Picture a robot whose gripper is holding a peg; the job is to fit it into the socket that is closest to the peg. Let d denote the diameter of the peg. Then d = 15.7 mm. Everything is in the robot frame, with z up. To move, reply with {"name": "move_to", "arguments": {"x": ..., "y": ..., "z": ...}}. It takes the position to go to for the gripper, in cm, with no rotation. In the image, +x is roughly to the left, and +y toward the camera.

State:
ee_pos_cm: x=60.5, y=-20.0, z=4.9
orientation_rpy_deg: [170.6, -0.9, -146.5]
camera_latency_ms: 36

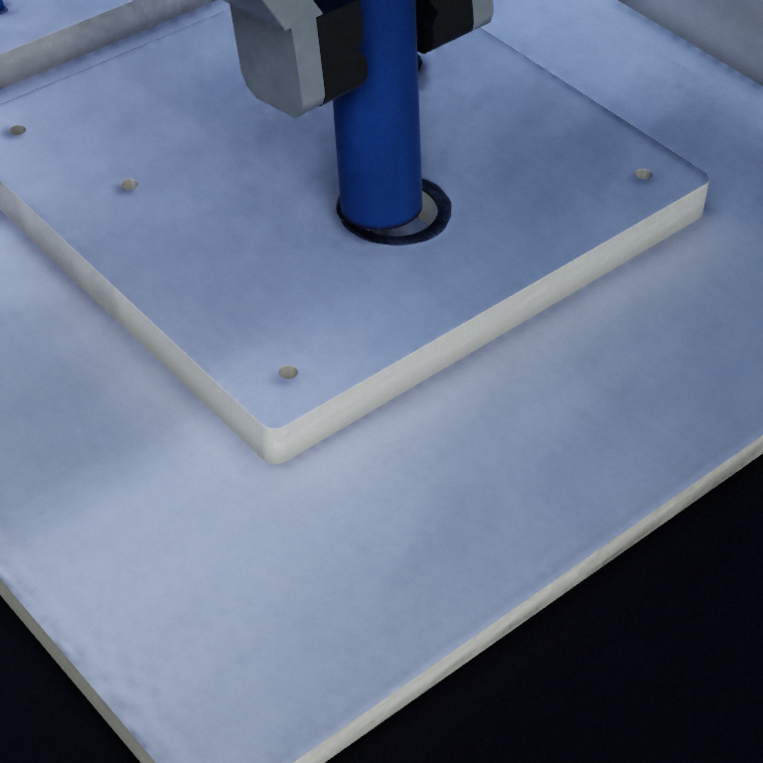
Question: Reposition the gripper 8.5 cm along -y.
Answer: {"name": "move_to", "arguments": {"x": 60.5, "y": -28.5, "z": 4.9}}
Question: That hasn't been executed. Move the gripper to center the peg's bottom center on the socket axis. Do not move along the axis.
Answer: {"name": "move_to", "arguments": {"x": 60.2, "y": -20.4, "z": 4.9}}
